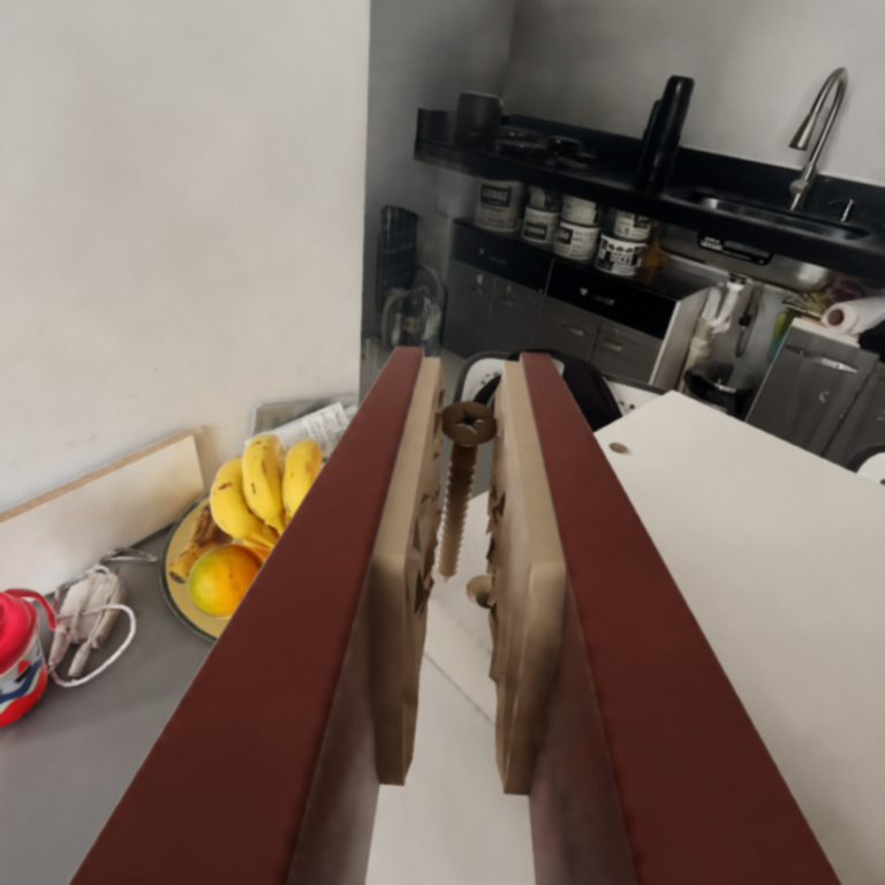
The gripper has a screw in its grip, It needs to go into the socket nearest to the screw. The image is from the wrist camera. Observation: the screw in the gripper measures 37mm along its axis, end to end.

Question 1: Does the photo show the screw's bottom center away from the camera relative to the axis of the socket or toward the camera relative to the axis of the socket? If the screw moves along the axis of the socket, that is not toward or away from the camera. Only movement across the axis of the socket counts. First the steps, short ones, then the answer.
Bottom at (445, 583), socket at (488, 591)
Gap along the axis ≈ 3.7 mm
Pushed straight in, it lands at (442, 598)
Its miss has a component of 16.0 px toward the camera
Scale that way ≈ 4.51 px/mm
Offset = 16.0 / 4.51 = 3.5 mm
Answer: Toward
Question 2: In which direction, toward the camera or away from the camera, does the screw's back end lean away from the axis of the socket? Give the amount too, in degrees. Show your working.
If it were straight, the screw would be seen about 42° from end-on
It's seen about 31° from end-on
Its back end leans 42 - 31 = 11° toward the camera, so its bottom points away from the camera
Answer: Toward, 11°
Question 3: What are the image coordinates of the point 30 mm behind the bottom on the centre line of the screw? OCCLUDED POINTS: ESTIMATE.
(463, 458)
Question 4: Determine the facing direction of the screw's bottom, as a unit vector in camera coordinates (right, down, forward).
[-0.08, 0.71, 0.70]
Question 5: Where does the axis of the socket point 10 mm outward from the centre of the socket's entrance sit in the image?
(497, 550)
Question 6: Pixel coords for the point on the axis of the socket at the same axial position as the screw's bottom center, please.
(491, 577)
